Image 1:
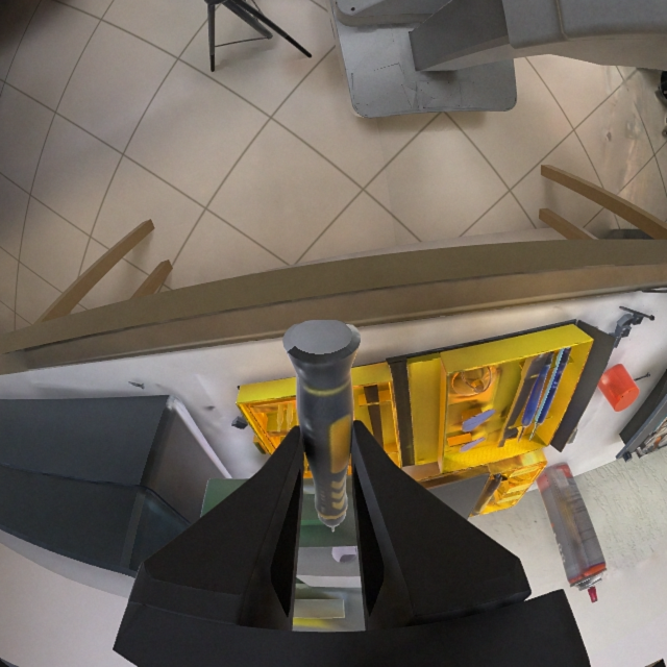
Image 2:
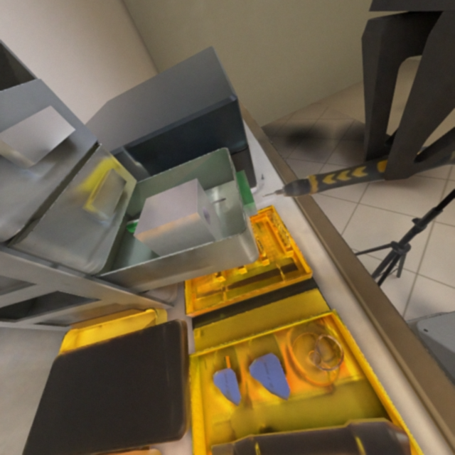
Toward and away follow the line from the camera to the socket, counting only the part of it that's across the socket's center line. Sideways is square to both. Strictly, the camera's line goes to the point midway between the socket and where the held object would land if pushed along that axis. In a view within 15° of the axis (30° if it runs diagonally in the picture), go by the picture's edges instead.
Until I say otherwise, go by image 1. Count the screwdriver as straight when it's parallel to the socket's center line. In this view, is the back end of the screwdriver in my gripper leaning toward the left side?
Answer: No
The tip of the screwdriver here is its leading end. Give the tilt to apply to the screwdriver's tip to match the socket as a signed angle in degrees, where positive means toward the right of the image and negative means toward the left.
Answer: +8°
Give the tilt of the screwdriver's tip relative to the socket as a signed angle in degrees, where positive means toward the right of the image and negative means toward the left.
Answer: -8°
